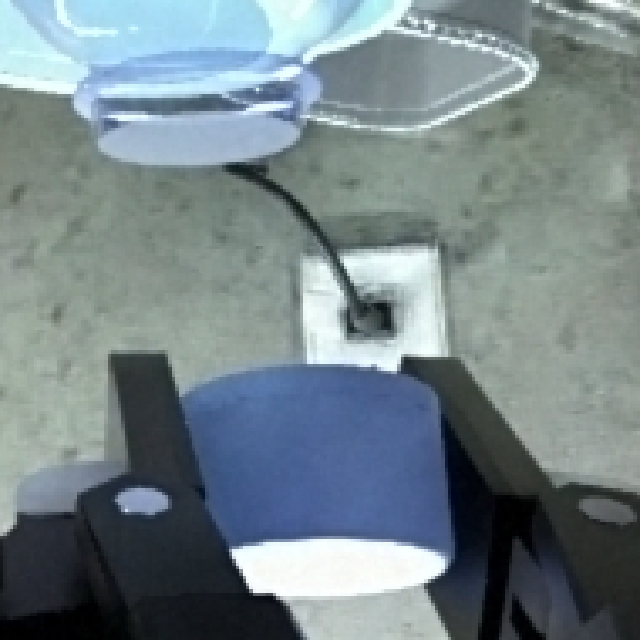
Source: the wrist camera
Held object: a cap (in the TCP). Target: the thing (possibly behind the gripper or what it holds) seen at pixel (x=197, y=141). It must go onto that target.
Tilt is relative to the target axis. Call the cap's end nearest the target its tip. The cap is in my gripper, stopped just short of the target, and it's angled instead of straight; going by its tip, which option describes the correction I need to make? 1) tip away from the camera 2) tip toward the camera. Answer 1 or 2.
2
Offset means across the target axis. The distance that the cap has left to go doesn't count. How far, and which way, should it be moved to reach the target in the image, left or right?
10.6 mm left
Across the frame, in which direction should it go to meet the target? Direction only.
left
